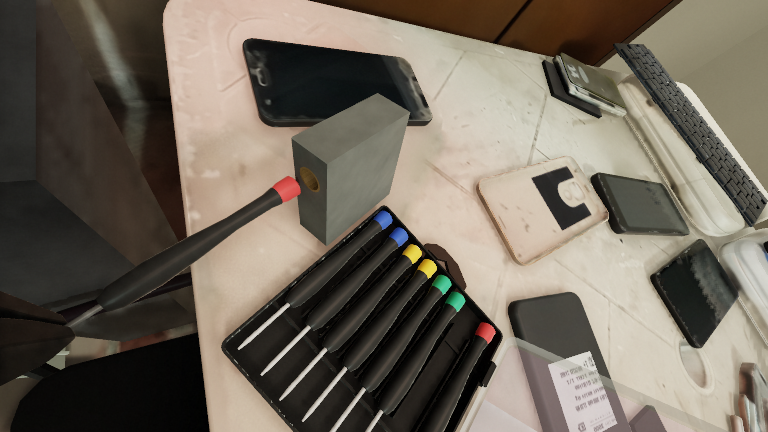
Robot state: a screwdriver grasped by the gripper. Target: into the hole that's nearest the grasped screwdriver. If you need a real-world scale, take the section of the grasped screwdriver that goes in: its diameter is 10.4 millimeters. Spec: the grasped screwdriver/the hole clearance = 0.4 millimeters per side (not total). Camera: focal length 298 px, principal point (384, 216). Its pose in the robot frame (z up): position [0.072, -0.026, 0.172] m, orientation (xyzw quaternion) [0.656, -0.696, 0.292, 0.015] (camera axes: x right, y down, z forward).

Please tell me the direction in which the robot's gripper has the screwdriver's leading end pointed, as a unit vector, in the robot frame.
[0.63, -0.78, 0.00]

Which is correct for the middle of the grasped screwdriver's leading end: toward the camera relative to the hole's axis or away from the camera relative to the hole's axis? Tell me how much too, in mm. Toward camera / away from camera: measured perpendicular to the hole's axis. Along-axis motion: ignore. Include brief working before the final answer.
Leading end at (294, 184), hole at (309, 179)
Gap along the axis ≈ 3.5 mm
Pushed straight in, it lands at (300, 180)
Its miss has a component of 8.4 px away from the camera
Scale that way ≈ 0.92 px/mm
Offset = 8.4 / 0.92 = 9.1 mm
Answer: 9.1 mm away

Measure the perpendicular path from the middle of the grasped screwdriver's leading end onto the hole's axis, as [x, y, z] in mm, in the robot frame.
[-3.6, -2.9, 8.1]
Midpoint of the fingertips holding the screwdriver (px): (53, 339)
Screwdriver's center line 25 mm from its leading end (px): (250, 212)
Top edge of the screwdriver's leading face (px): (288, 175)
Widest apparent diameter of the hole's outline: 25 px
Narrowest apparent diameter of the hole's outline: 11 px
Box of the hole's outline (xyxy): [301, 169, 318, 190]
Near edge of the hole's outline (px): (314, 176)
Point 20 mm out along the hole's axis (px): (274, 202)
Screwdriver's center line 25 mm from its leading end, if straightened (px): (250, 212)
